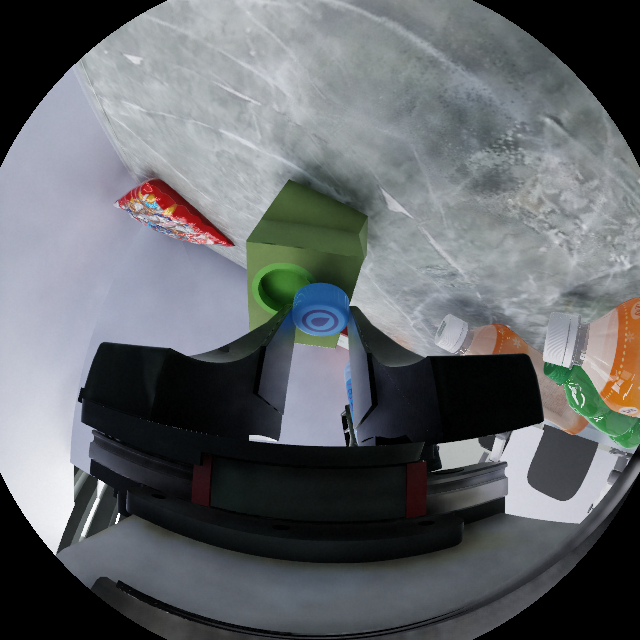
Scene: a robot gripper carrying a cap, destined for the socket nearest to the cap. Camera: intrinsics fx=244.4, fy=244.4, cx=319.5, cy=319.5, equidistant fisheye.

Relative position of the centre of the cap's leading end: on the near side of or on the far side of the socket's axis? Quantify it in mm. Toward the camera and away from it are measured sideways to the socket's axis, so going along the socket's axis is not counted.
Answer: 0 mm
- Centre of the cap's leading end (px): (321,303)
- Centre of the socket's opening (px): (285,292)
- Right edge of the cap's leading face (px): (348,306)
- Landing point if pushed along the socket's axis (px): (321,297)
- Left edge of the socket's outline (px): (258,288)
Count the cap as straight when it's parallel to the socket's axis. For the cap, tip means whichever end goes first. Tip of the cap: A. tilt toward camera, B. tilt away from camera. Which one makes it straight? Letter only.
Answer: B
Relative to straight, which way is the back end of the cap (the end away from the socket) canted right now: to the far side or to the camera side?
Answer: Far side
